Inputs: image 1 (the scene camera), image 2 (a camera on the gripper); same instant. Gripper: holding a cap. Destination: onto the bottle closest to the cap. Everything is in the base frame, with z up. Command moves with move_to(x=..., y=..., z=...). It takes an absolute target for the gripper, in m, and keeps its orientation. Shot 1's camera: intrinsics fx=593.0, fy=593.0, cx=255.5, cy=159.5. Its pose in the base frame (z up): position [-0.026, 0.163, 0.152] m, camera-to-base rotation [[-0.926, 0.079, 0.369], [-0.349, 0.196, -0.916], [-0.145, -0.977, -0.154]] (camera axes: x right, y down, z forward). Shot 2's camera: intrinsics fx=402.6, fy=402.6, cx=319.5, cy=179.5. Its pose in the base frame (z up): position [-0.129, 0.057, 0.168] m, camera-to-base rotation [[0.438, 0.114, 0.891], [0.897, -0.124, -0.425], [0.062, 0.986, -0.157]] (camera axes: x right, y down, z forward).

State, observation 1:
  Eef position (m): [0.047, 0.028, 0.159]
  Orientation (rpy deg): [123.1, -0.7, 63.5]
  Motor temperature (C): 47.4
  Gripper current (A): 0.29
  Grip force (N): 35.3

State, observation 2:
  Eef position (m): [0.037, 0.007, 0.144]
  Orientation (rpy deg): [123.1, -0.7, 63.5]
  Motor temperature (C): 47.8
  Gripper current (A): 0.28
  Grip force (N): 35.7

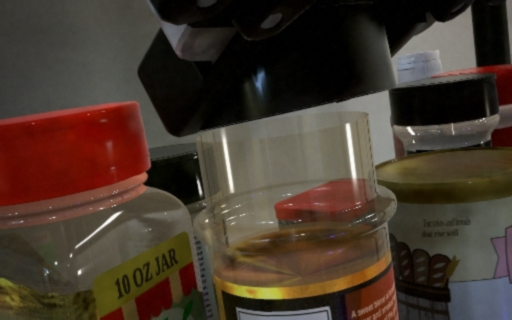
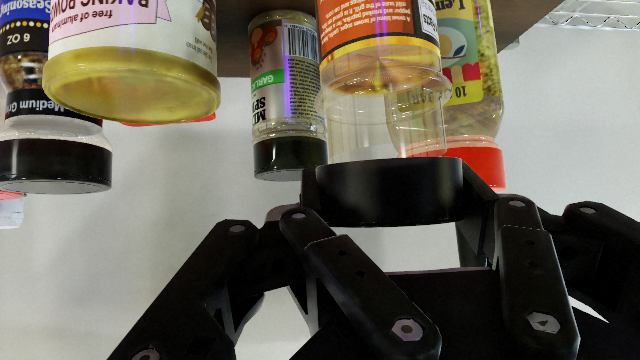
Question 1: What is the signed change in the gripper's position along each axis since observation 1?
[-0.010, -0.021, -0.015]

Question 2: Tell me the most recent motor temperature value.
47.8 C
